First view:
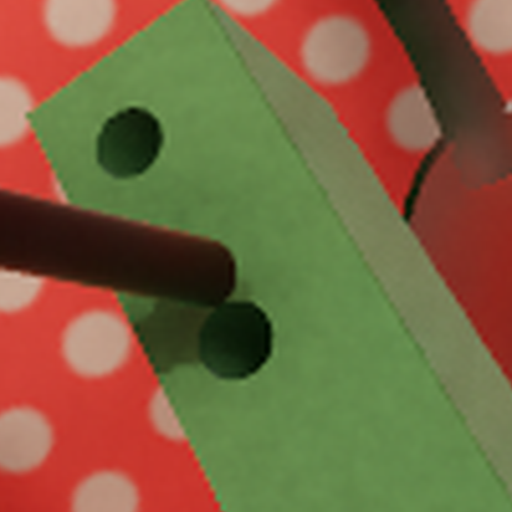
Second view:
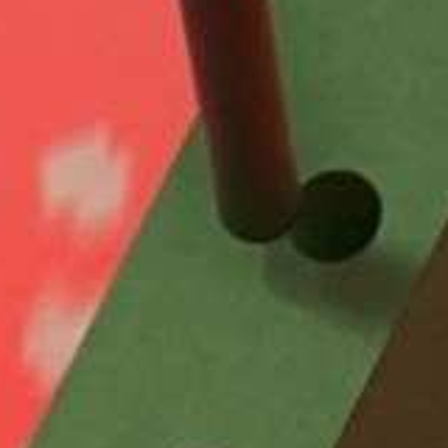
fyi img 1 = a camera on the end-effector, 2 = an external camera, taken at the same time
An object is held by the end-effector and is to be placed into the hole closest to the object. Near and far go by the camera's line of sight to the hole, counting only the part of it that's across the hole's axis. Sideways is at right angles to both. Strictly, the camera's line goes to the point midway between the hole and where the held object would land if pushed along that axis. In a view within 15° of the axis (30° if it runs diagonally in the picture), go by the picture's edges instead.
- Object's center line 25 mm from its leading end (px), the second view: [229, 32]
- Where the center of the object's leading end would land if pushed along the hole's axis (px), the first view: [242, 297]
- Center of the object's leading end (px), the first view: [207, 274]
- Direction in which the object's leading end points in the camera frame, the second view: [0.12, 0.41, 0.90]
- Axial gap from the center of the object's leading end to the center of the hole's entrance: 5.9 mm
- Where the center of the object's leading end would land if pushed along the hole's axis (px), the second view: [286, 242]
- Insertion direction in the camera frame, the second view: [0.32, 0.37, 0.87]
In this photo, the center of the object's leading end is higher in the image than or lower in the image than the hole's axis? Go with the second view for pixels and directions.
Lower
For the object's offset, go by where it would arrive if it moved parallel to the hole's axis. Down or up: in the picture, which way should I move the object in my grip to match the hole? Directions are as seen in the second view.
up
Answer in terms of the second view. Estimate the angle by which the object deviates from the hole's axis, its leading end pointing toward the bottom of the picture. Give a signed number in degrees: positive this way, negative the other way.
1
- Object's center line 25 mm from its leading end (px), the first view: [13, 231]
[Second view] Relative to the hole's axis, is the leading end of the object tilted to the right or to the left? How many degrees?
Left, 12°
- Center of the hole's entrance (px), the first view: [235, 340]
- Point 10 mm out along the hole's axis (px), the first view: [175, 301]
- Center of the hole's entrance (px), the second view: [333, 216]
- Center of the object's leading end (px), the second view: [260, 206]
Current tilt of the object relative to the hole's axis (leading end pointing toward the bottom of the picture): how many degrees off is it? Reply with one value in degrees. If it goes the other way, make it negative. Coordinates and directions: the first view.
-12
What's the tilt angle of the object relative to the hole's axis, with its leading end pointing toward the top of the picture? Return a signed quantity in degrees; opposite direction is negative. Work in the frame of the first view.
12
